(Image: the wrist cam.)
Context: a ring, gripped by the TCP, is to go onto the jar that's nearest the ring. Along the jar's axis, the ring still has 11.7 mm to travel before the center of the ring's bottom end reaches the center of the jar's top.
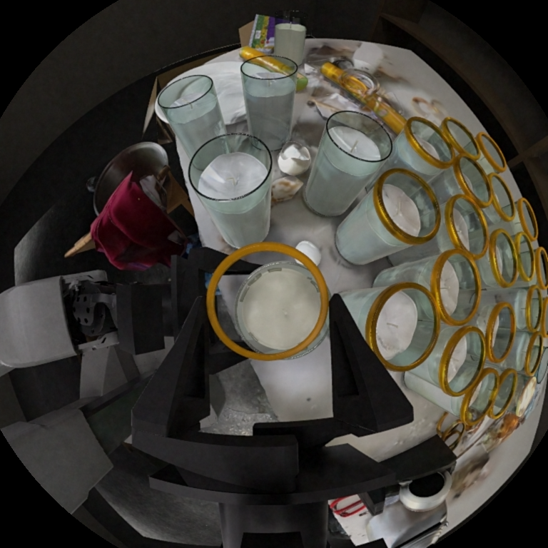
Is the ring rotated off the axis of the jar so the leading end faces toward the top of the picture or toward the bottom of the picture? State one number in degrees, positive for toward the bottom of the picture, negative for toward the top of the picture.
-13
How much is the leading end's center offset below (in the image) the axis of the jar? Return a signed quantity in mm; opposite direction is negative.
-6.3
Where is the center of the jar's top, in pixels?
[284, 311]
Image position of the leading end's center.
[267, 302]
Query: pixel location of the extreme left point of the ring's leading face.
[208, 302]
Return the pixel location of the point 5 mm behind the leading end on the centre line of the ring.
[267, 304]
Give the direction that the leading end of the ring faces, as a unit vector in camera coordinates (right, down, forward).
[-0.03, -0.12, 0.99]
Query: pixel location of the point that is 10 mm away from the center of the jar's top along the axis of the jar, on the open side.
[285, 312]
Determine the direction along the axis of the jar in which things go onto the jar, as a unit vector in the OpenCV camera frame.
[-0.01, 0.11, 0.99]
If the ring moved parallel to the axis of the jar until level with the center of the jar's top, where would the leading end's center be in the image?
[268, 302]
